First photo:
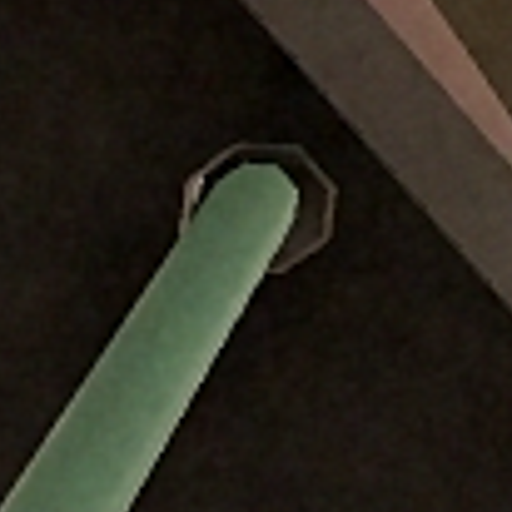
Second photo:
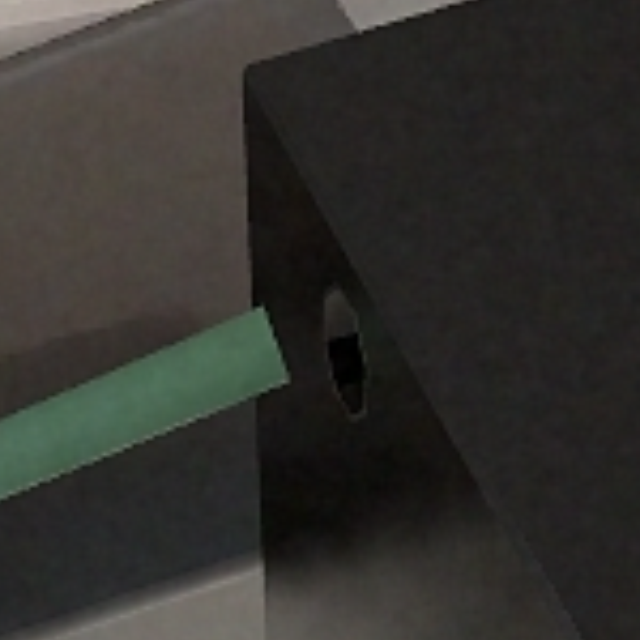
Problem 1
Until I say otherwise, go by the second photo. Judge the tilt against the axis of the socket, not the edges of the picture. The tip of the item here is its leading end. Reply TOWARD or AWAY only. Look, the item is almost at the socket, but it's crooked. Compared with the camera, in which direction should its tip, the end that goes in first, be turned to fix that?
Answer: AWAY
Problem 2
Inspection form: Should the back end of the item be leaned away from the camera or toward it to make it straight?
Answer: The back end should be leaned 9° toward the camera.
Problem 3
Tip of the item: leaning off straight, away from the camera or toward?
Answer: Toward
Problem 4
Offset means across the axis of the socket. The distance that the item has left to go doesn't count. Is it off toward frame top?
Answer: Yes
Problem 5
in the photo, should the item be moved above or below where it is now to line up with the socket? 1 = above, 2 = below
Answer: 2
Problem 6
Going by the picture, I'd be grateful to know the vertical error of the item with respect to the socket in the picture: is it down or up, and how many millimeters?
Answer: Up, 2 mm
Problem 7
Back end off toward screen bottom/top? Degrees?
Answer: Toward screen bottom, 8°
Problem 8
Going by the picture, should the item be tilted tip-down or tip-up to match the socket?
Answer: tip-down
